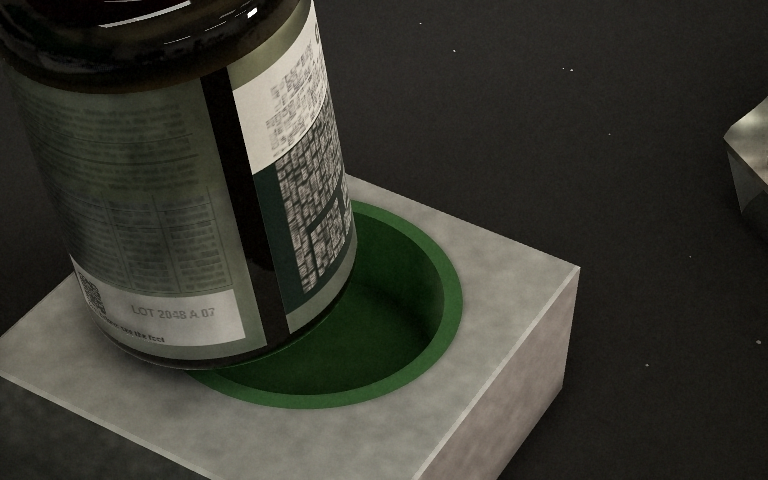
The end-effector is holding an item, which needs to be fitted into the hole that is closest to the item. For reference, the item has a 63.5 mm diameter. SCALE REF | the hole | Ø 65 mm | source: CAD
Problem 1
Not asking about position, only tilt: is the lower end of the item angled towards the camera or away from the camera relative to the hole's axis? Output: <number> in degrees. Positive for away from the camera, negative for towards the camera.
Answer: 3

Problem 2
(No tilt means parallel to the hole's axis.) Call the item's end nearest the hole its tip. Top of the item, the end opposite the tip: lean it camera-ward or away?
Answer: Away

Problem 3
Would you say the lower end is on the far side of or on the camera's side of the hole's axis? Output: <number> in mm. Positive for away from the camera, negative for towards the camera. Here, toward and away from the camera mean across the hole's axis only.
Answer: 1

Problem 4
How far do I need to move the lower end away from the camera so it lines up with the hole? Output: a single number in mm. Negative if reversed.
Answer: -1

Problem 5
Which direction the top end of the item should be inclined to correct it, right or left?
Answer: It should be inclined to the right.

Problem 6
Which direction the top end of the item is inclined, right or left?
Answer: It is inclined to the left.

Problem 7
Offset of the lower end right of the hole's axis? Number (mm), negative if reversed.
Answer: -19

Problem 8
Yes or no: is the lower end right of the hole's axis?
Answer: No
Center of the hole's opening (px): (304, 294)
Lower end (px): (223, 274)
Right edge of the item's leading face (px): (353, 258)
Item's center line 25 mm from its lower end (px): (202, 195)
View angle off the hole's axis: 47°
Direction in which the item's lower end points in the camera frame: [0.12, 0.71, 0.69]
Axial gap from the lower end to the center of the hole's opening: 5 mm
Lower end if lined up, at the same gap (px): (305, 277)
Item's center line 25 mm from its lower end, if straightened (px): (221, 190)
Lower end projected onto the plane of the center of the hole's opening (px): (224, 291)
